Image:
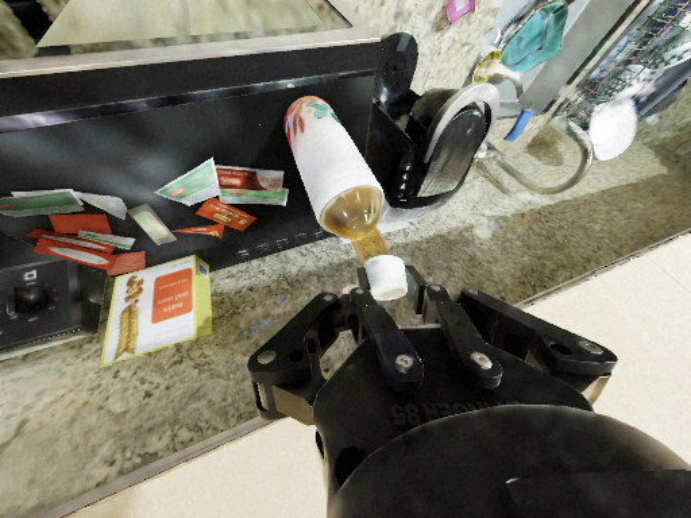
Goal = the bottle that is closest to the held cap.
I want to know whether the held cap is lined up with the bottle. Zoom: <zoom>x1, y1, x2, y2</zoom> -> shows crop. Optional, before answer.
<zoom>310, 190, 450, 330</zoom>
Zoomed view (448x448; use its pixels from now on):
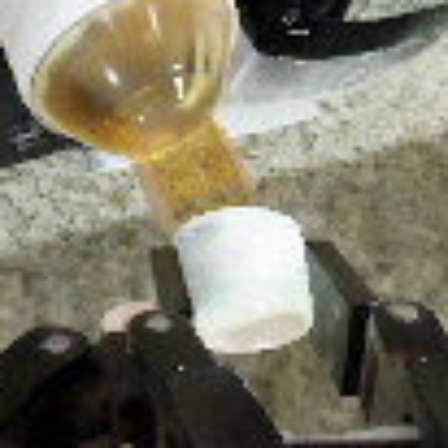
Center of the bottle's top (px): (210, 212)
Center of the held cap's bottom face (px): (235, 239)
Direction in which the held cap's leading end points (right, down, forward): [0.02, -0.85, 0.52]
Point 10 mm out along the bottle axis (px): (226, 245)
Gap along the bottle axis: 8.7 mm
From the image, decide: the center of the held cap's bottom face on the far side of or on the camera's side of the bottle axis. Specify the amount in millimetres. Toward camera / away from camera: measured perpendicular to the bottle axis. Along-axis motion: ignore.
Hard to tell from this view: somewhere between 5.0 mm to the camera's side and 8.0 mm to the far side. A closer look or another angle would help.
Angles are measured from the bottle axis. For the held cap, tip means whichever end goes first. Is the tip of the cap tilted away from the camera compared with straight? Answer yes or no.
yes
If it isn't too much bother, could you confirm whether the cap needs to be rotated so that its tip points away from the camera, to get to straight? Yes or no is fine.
No
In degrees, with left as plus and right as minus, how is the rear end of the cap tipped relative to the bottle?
+19°
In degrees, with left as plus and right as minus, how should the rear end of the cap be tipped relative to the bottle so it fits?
-19°
